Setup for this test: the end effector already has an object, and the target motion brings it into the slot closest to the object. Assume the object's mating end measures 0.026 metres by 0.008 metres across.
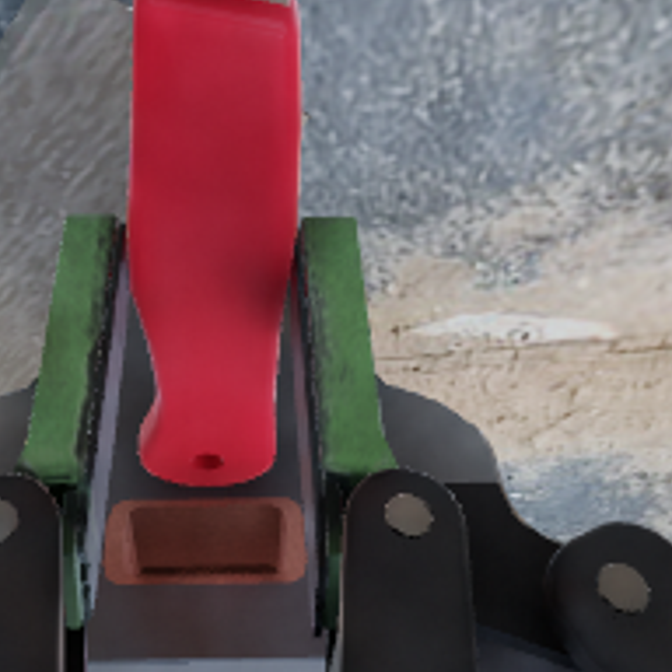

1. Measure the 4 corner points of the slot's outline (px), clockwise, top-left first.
(125, 507), (285, 504), (289, 574), (120, 576)
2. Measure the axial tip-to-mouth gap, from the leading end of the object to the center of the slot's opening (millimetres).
2.9
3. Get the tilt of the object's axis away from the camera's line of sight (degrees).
22
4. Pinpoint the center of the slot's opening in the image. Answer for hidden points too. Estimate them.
(205, 539)
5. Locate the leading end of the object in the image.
(206, 470)
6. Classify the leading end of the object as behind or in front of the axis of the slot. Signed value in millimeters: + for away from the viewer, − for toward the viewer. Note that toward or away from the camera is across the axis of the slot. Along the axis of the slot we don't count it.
12.9
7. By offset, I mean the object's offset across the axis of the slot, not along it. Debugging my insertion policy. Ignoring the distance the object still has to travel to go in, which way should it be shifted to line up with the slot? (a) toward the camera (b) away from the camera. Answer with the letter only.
a
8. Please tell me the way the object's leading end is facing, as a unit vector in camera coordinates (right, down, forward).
[-0.01, 0.65, 0.76]
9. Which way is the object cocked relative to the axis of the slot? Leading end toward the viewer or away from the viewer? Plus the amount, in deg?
9° away
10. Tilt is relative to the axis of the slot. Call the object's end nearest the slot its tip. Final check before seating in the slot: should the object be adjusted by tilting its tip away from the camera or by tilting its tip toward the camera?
It should be adjusted by tilting its tip 9° toward the camera.
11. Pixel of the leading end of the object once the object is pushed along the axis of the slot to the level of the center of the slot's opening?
(207, 477)
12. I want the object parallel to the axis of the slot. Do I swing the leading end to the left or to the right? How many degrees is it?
1° right
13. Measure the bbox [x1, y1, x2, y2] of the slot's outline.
[120, 504, 289, 576]
